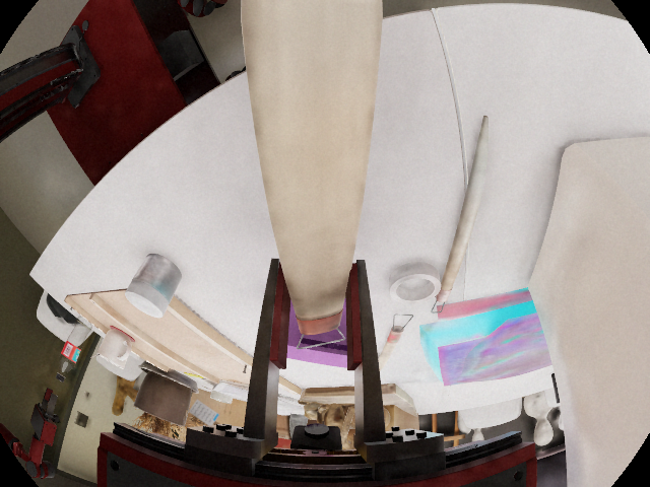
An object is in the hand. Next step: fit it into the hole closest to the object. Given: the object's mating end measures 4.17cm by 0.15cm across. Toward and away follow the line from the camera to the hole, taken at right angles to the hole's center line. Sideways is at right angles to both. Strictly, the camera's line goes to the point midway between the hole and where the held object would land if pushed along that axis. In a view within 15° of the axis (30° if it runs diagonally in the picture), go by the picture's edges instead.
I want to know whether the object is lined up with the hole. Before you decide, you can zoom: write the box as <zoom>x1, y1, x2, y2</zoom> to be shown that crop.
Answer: <zoom>260, 180, 460, 380</zoom>
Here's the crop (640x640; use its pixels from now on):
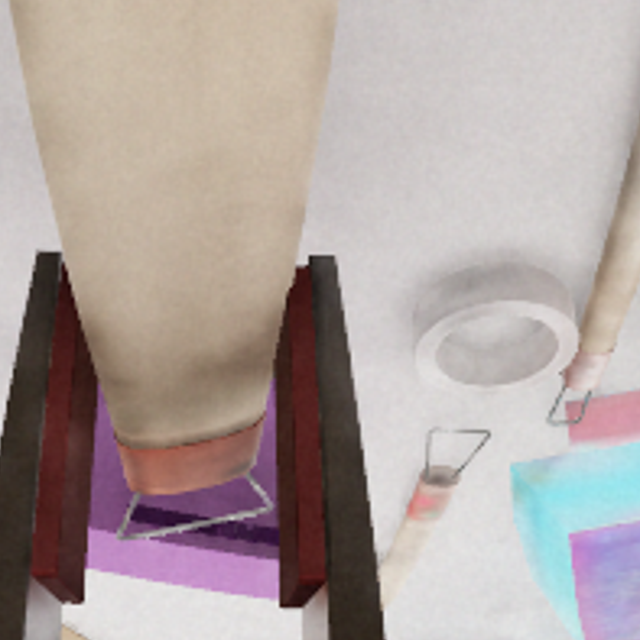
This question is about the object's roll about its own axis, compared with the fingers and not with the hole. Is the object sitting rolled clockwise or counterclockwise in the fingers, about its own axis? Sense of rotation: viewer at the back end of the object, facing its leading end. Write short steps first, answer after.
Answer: Across its leading end, its midline runs from (117, 540) to (271, 509)
Square in the fingers, that would run from (116, 523) to (274, 525)
So it's rolled about 13° counterclockwise
So: Counterclockwise
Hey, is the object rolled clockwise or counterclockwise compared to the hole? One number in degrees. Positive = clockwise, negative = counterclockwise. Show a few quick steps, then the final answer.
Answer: Across its leading end, its midline runs from (117, 540) to (271, 509)
Matched to the hole, that would run from (117, 514) to (273, 535)
So it's rolled about 20° counterclockwise
So: -20
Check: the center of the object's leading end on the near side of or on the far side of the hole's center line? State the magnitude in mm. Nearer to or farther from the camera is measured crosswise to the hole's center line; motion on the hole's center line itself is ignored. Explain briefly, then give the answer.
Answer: Leading end at (195, 525), hole at (208, 526)
Gap along the axis ≈ 8.2 mm
Pushed straight in, it lands at (191, 536)
Its miss has a component of 15.8 px to the near side
Scale that way ≈ 3.35 px/mm
Offset = 15.8 / 3.35 = 4.7 mm
So: 4.7 mm to the near side
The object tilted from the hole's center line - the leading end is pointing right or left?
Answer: Right
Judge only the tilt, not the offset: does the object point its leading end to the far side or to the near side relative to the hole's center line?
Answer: Far side
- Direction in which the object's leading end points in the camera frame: [-0.01, 0.58, 0.81]
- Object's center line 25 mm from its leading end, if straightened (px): (210, 488)
